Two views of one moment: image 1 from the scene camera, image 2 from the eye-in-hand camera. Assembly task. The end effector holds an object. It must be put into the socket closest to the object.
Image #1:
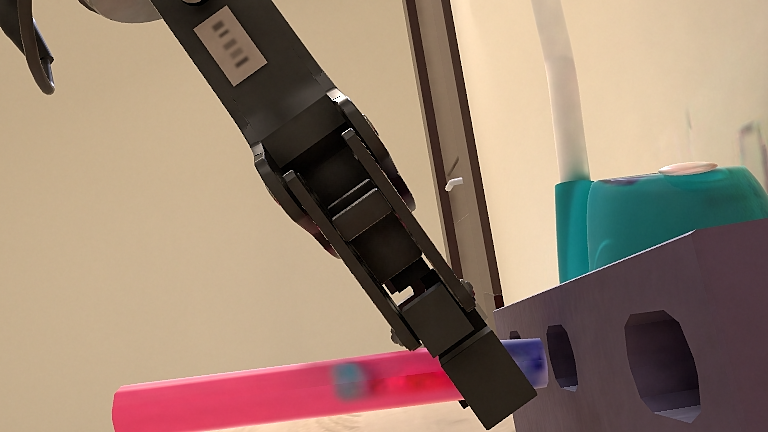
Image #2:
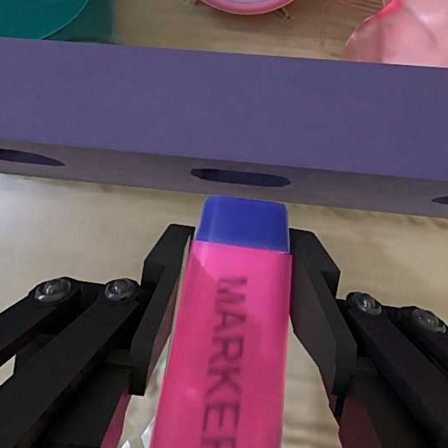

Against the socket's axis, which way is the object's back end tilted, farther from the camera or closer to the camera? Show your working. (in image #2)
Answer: If it were straight, the object would be seen about 83° from end-on
It's seen about 79° from end-on
Its back end leans 83 - 79 = 4° closer to the camera, so its leading end points farther from the camera
Final answer: closer

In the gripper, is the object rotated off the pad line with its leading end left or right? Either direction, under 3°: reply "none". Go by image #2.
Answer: none
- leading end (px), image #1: (538,361)
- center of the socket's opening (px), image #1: (561,357)
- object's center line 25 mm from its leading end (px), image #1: (444,370)
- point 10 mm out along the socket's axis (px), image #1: (524,363)
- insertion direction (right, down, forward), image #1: [0.99, -0.16, 0.00]
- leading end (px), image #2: (246,203)
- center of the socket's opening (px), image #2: (240,178)
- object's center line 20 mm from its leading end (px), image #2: (237,286)
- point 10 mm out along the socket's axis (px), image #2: (236,214)
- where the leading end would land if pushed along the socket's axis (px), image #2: (248,179)
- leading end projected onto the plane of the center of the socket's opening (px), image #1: (563,357)

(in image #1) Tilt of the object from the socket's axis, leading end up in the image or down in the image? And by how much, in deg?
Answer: 4° down

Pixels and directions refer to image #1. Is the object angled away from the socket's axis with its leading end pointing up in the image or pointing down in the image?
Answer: down
